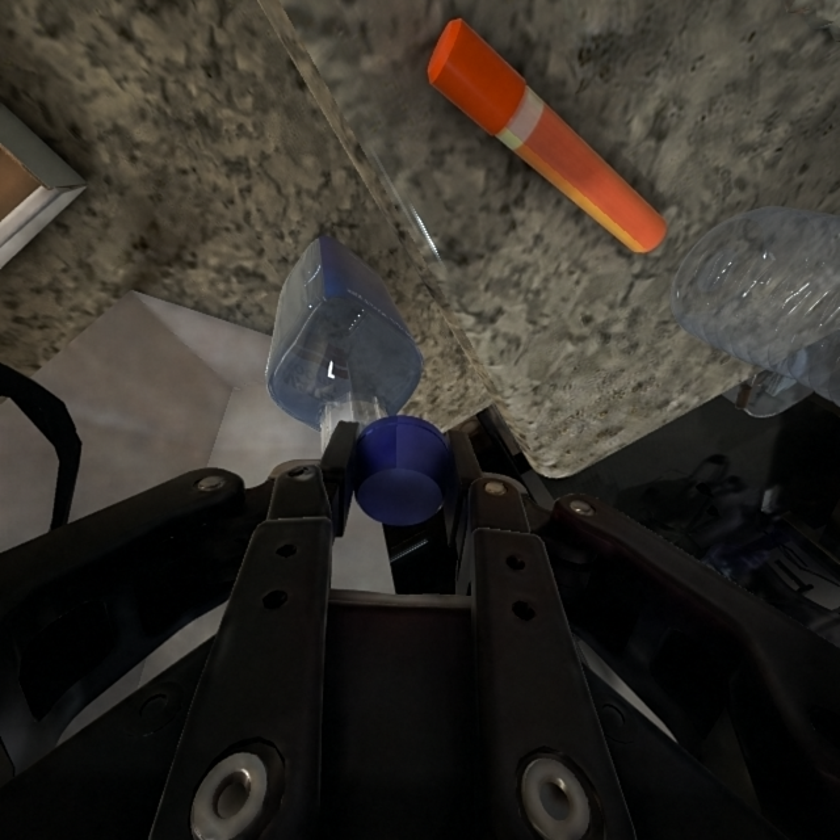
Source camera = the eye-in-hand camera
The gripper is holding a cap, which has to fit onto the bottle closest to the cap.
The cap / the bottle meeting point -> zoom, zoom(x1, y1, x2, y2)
zoom(290, 270, 570, 550)
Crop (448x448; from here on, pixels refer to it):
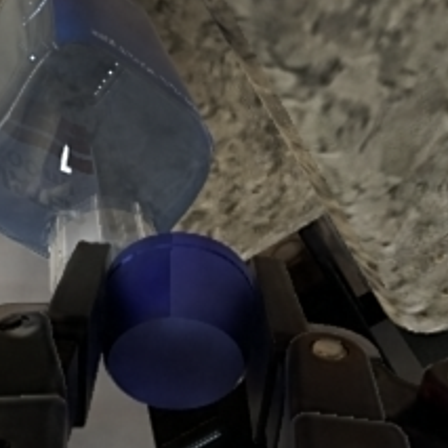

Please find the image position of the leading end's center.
(179, 288)

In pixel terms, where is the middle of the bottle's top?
(110, 284)

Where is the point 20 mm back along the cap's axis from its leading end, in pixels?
(176, 360)

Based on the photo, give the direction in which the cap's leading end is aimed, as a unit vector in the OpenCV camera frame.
[-0.01, -0.60, 0.80]

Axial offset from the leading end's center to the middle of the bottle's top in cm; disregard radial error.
0.90 cm

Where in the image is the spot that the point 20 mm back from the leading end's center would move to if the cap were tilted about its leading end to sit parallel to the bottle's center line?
(198, 360)

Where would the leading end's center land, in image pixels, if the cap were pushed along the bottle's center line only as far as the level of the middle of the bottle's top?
(172, 262)

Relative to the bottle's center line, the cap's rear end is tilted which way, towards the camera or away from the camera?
towards

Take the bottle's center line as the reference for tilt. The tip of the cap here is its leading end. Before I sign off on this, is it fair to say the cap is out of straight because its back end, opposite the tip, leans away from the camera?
No

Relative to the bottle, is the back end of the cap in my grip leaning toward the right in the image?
No

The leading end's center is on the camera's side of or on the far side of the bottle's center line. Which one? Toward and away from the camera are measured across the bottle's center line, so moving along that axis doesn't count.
camera's side

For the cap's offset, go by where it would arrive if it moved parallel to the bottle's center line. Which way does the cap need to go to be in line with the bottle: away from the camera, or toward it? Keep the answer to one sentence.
It needs to go away from the camera.

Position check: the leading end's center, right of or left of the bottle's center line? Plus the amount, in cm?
right, 1.45 cm
